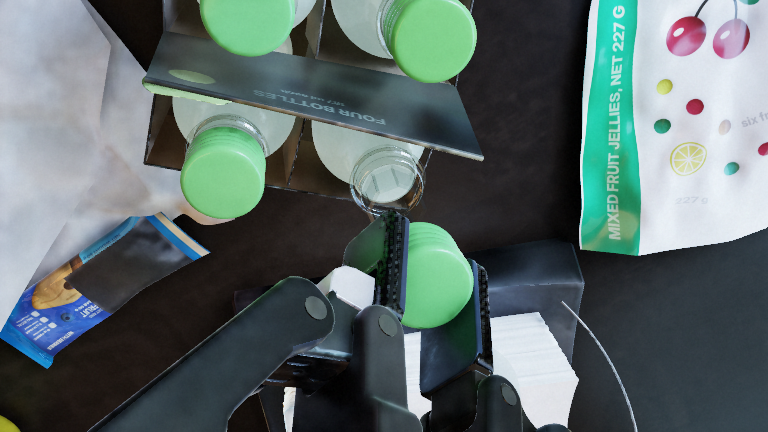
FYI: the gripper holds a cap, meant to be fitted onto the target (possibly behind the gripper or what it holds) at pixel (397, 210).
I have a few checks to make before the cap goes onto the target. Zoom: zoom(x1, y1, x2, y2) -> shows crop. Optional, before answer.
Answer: zoom(340, 180, 520, 360)
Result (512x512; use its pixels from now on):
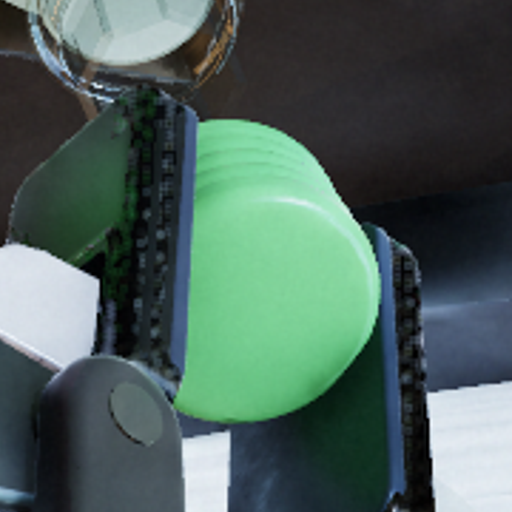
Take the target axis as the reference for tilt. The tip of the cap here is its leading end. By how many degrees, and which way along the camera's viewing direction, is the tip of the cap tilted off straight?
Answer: 6° away from the camera
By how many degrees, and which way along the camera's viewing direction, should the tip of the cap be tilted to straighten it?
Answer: 6° toward the camera
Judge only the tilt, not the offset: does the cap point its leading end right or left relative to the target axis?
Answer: left
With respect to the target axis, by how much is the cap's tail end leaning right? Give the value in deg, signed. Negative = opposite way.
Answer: 4
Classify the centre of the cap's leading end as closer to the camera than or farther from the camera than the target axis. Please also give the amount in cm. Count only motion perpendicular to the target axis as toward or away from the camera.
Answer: closer, 0.03 cm
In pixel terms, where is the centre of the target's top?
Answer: [162, 86]
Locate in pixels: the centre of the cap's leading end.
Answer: [211, 229]
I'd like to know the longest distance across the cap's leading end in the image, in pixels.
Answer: 250 px
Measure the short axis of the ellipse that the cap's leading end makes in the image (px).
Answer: 216 px
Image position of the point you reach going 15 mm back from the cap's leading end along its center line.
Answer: [247, 300]
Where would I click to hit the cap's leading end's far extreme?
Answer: [246, 329]
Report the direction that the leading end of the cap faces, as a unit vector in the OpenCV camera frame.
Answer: [-0.18, -0.38, 0.91]
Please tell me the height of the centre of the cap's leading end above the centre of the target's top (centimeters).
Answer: 3.07 cm
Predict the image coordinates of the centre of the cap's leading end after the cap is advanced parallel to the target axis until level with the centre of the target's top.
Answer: [162, 84]
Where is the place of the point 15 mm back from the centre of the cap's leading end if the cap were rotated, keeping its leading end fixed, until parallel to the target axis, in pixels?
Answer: [240, 316]
